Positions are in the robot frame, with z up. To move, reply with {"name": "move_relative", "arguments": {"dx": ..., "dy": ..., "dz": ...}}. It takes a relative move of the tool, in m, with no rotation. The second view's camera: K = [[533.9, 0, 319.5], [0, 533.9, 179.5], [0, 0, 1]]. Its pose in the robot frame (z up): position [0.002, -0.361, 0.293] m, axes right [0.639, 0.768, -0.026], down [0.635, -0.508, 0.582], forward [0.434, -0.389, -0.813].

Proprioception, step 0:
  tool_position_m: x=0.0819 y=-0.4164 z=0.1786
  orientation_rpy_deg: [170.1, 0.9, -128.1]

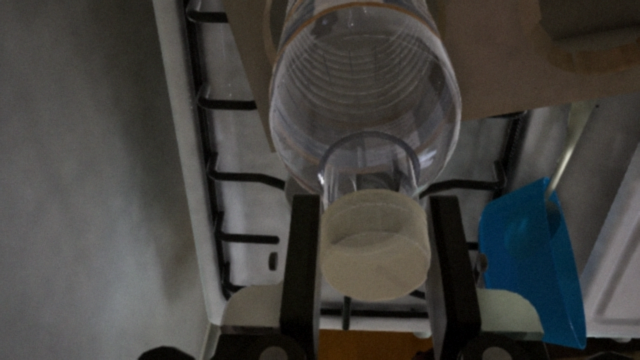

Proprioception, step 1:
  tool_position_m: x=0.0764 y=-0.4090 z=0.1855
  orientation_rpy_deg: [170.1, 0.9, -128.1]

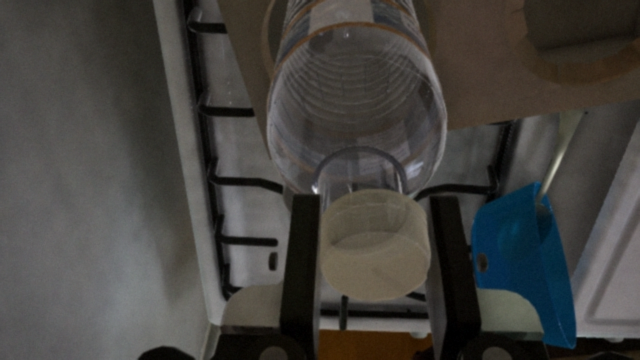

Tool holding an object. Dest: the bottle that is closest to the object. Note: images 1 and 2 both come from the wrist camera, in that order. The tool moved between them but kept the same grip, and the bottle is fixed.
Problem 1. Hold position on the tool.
{"name": "move_relative", "arguments": {"dx": 0.0000, "dy": 0.0000, "dz": 0.0000}}

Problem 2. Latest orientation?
[170.1, 0.9, -128.1]
